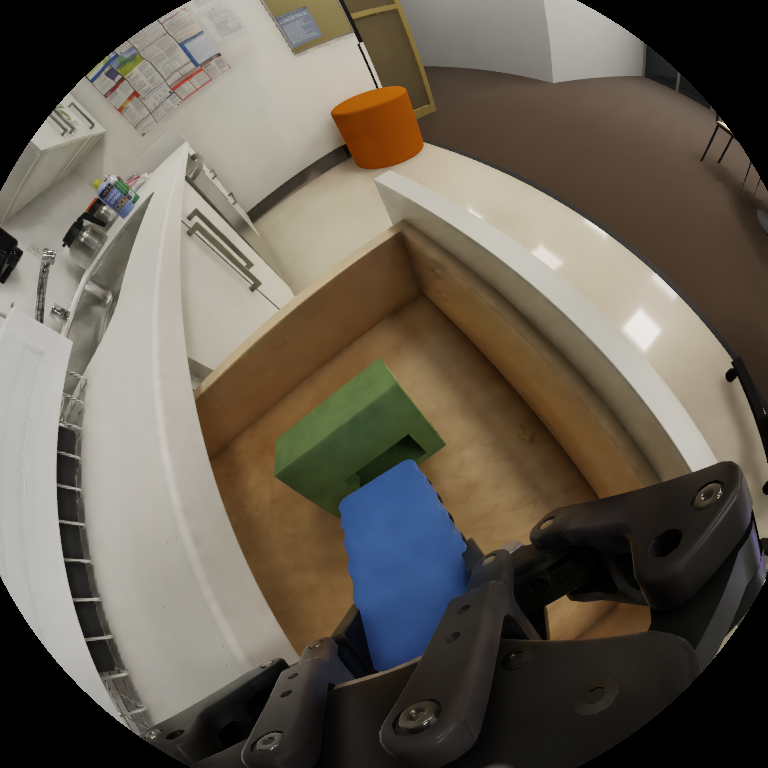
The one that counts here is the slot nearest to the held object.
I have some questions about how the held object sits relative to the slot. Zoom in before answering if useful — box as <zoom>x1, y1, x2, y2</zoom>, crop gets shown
<zoom>210, 380, 540, 710</zoom>
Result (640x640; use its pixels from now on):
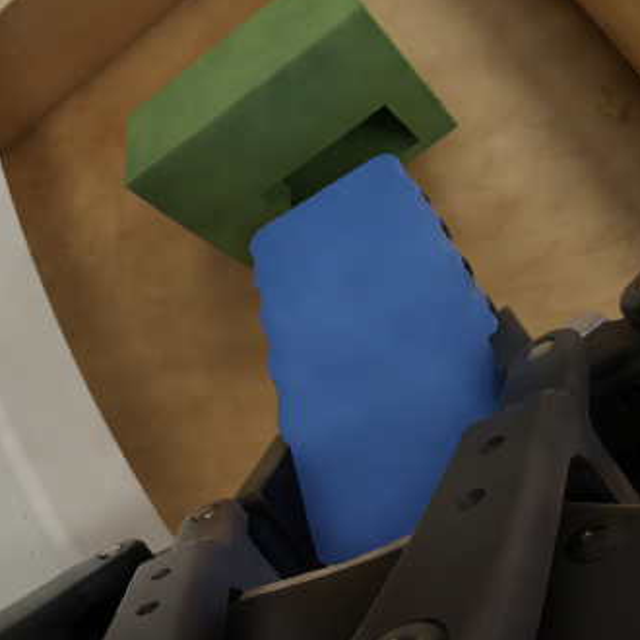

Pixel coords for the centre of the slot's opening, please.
(340, 168)

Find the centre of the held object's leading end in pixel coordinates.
(336, 213)

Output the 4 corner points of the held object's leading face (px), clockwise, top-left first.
(254, 229), (383, 149), (416, 195), (294, 269)

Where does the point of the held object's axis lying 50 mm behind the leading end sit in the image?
(379, 332)

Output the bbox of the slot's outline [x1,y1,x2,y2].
[258, 103, 420, 225]

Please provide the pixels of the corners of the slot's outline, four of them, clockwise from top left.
(258, 195), (386, 103), (420, 140), (299, 225)

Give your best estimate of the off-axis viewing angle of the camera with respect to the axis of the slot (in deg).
45°

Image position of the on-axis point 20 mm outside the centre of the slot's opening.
(357, 209)

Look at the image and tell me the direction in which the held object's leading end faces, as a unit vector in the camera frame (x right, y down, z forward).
[-0.21, -0.29, 0.93]

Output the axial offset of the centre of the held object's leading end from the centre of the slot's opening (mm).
22.3 mm

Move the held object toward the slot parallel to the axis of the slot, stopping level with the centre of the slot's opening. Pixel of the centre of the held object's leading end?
(319, 166)

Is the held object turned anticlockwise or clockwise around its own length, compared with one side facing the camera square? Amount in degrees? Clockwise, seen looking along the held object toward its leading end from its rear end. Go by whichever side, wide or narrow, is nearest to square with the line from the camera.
anticlockwise, 17°

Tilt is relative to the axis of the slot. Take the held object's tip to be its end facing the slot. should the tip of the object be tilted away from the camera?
no

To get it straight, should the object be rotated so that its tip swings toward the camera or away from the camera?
Toward the camera

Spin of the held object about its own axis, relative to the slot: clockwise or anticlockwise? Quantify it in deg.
clockwise, 6°

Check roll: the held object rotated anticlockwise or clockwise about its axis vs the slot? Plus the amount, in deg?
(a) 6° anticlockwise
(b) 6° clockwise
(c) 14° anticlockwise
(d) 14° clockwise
b

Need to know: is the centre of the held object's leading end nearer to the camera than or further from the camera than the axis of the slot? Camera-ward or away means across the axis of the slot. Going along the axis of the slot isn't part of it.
nearer

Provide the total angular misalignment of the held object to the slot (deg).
10°
